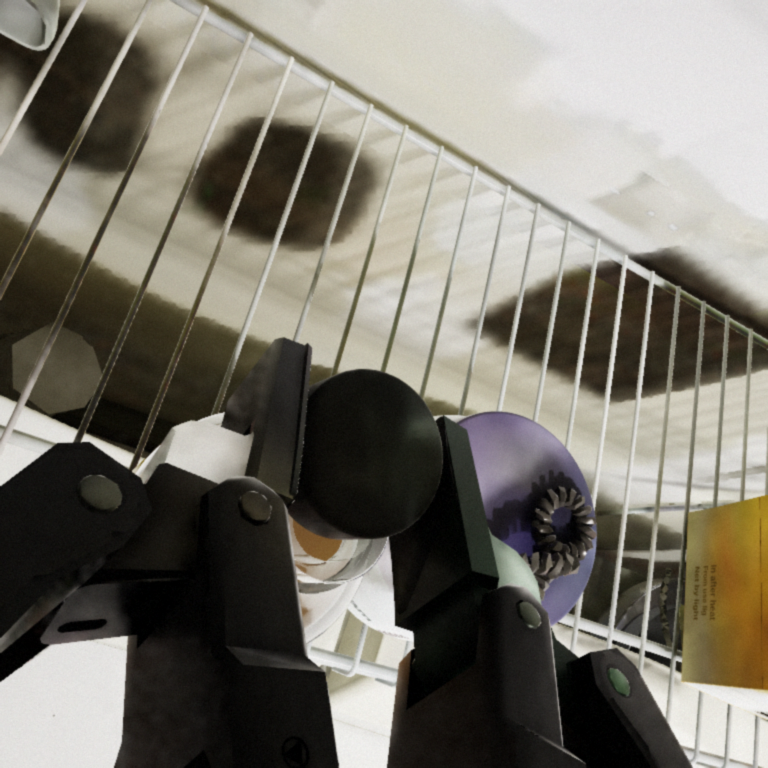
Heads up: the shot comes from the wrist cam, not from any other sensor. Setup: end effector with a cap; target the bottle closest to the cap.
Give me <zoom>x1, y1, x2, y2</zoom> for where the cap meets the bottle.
<zoom>130, 230, 570, 670</zoom>
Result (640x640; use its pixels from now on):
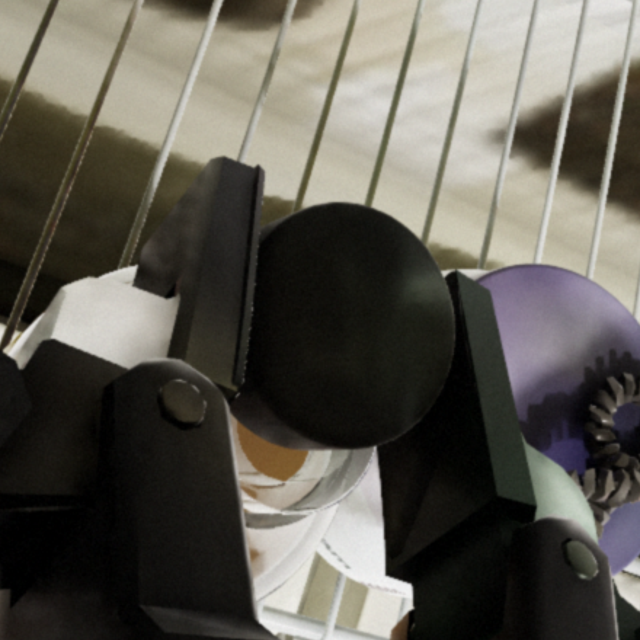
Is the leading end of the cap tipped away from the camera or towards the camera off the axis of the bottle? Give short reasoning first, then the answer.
Leading end at [309, 331]
10 mm back along its center line: [346, 323]
If it were straight, that would be at [342, 322]
The difference has a component of 3.5 px away from the camera
At about 7.37 px/mm, that's 3.5 / 7.37 = 0.5 mm
Its back end leans asin(0.5 / 10) = 3° that way, so its leading end points towards the camera
So: towards
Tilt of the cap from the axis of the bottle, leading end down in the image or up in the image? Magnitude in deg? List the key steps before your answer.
Leading end at [309, 331]
10 mm back along its center line: [346, 323]
If it were straight, that would be at [342, 322]
The difference has a component of 2.6 px down in the image
At about 8.25 px/mm, that's 2.6 / 8.25 = 0.3 mm
Its back end leans asin(0.3 / 10) = 2° that way, so its leading end points up in the image
So: 2 deg up
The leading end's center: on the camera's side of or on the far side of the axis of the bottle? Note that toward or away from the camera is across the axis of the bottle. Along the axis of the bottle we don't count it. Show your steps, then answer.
Leading end at [309, 331], bottle at [303, 422]
Gap along the axis ≈ 9.8 mm
Pushed straight on, it lands at [281, 340]
Its miss has a component of 6.9 px towards the camera
Scale that way ≈ 6.71 px/mm
Offset = 6.9 / 6.71 = 1.0 mm
So: camera's side
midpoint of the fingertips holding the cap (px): [320, 264]
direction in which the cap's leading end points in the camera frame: [-0.50, 0.19, 0.85]
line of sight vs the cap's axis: 27 deg
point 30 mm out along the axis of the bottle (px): [409, 411]
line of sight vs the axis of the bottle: 23 deg
